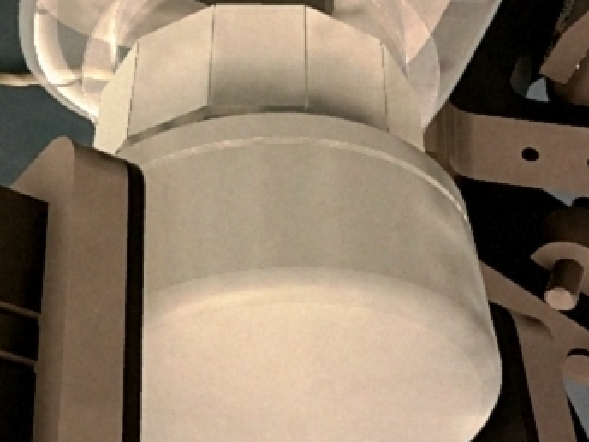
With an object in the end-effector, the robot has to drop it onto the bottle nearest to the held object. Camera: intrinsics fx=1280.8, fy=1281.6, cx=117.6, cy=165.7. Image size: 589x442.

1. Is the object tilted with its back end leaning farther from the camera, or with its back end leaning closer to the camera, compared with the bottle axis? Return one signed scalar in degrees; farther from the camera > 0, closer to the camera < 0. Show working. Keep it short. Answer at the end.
Leading end at (254, 252)
10 mm back along its center line: (263, 340)
If it were straight, that would be at (251, 336)
The difference has a component of 4.0 px farther from the camera
At about 6.47 px/mm, that's 4.0 / 6.47 = 0.6 mm
Its back end leans asin(0.6 / 10) = 3° that way, so its leading end points closer to the camera
Answer: 3
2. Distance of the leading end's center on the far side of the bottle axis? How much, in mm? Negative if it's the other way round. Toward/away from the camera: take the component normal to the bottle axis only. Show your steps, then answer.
Leading end at (254, 252), bottle at (255, 225)
Gap along the axis ≈ 6.3 mm
Pushed straight on, it lands at (255, 204)
Its miss has a component of 21.3 px closer to the camera
Scale that way ≈ 6.55 px/mm
Offset = 21.3 / 6.55 = 3.3 mm
Answer: -3.3
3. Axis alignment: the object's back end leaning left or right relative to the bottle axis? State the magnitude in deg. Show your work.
Leading end at (254, 252)
10 mm back along its center line: (263, 340)
If it were straight, that would be at (251, 336)
The difference has a component of 12.4 px right
At about 10.98 px/mm, that's 12.4 / 10.98 = 1.1 mm
Its back end leans asin(1.1 / 10) = 6° that way, so its leading end points left
Answer: 6° right
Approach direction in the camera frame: [0.10, -0.72, 0.68]
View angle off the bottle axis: 49°
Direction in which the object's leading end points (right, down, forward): [-0.02, -0.76, 0.65]
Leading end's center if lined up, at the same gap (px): (253, 273)
